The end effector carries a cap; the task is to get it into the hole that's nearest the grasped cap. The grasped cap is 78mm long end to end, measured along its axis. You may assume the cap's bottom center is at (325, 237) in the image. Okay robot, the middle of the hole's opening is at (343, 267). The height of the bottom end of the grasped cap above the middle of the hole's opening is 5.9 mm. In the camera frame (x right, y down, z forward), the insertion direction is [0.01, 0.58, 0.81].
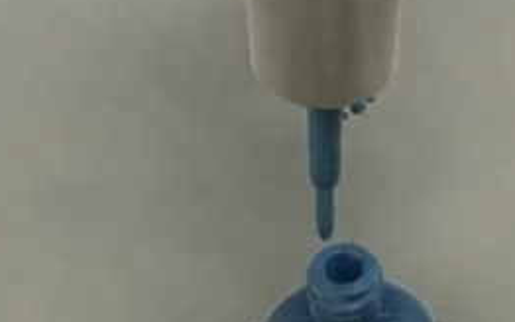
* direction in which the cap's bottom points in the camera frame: [-0.03, 0.54, 0.84]
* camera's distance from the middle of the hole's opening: 11.5 cm
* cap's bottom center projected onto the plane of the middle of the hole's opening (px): (326, 260)
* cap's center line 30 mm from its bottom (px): (324, 87)
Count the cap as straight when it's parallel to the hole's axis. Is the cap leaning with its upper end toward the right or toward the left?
Its upper end is leaning toward the right.
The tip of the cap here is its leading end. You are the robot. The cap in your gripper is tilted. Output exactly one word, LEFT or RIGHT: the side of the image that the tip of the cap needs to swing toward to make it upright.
RIGHT
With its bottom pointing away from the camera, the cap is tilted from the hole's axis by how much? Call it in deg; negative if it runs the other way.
3
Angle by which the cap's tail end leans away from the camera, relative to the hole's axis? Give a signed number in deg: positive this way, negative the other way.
-3
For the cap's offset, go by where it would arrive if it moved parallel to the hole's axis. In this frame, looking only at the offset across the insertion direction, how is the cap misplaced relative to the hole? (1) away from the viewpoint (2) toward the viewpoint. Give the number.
1
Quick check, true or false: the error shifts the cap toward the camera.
False
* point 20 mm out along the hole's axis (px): (340, 180)
